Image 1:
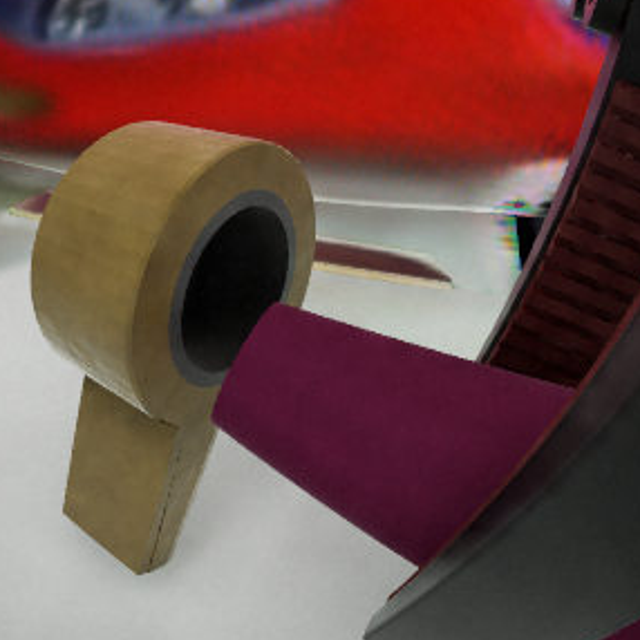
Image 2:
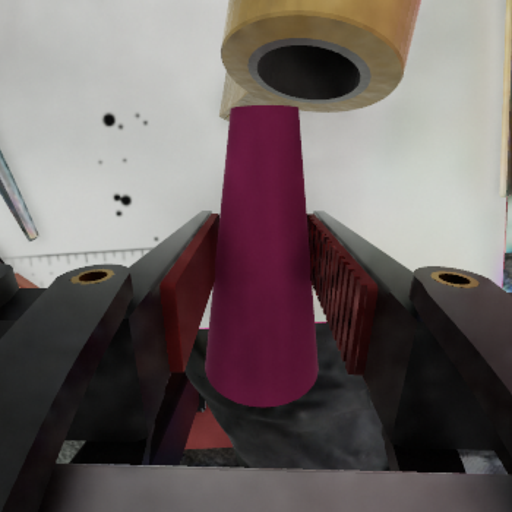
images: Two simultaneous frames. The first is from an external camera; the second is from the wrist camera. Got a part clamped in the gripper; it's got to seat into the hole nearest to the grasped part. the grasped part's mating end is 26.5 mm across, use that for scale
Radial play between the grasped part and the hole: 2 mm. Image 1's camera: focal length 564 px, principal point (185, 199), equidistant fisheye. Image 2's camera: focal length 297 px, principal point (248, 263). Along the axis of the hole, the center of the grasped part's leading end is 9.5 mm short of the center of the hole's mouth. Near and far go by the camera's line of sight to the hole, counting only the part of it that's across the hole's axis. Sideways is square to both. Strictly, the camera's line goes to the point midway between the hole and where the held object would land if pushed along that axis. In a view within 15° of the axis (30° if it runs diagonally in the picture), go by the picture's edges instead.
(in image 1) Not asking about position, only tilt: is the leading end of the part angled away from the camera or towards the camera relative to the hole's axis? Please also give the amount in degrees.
18° towards

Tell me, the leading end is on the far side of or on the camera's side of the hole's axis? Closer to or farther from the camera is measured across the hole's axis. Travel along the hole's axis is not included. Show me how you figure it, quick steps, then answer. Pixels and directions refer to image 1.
Image 1: leading end at (246, 363), hole at (240, 291)
Image 2: leading end at (264, 108), hole at (307, 76)
Let g be the gap along the axis, d the offset away from image 1's camera, and s the offset downward in image 1
s ≈ 10.4 mm
In image 1 it looks 5.0 mm out along the axis: 0.86 g + 0.52 d - 0.03 s = 5.0
In image 2 it looks -11.4 mm across the axis (right is positive): 0.68 d - 0.73 s = -11.4
Solving: g = 9.6 mm, d = -5.6 mm
Final answer: camera's side
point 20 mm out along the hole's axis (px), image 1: (342, 330)
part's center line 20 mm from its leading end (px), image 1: (361, 420)
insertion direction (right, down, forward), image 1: [-0.74, -0.22, 0.64]
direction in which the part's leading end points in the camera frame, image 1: [-0.84, -0.38, 0.37]
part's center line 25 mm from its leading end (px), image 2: (263, 188)
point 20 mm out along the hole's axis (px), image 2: (293, 145)
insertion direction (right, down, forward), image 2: [0.18, -0.97, -0.14]
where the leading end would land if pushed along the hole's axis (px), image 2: (270, 76)
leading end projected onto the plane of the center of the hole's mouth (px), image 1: (200, 341)

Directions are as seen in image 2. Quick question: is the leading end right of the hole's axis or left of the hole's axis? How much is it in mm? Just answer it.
11.2 mm left
